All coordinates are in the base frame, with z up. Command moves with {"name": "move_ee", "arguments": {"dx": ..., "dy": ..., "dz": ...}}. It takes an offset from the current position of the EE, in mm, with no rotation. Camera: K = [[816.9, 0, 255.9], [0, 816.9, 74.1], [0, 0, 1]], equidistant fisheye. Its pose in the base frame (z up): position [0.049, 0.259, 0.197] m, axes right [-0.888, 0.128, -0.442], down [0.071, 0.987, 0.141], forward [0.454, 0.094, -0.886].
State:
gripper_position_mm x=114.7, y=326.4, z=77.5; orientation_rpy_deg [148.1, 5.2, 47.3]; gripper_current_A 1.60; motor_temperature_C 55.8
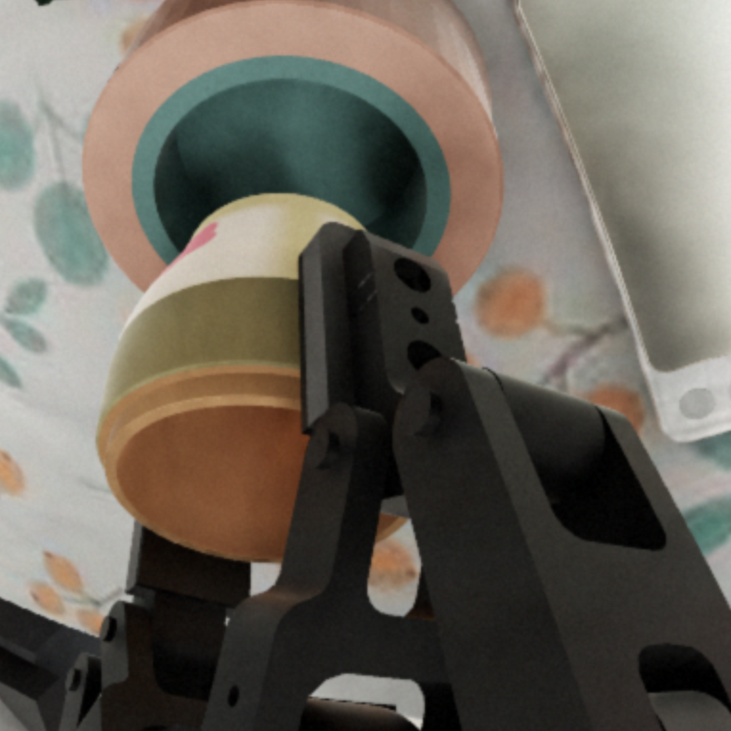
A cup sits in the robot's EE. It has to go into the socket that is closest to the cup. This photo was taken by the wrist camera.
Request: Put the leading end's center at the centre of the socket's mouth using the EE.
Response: {"name": "move_ee", "arguments": {"dx": -0.6, "dy": -12.7, "dz": -5.3}}

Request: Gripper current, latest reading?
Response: 1.60 A

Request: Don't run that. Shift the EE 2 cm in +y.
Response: {"name": "move_ee", "arguments": {"dx": 0.0, "dy": 20.0, "dz": 0.0}}
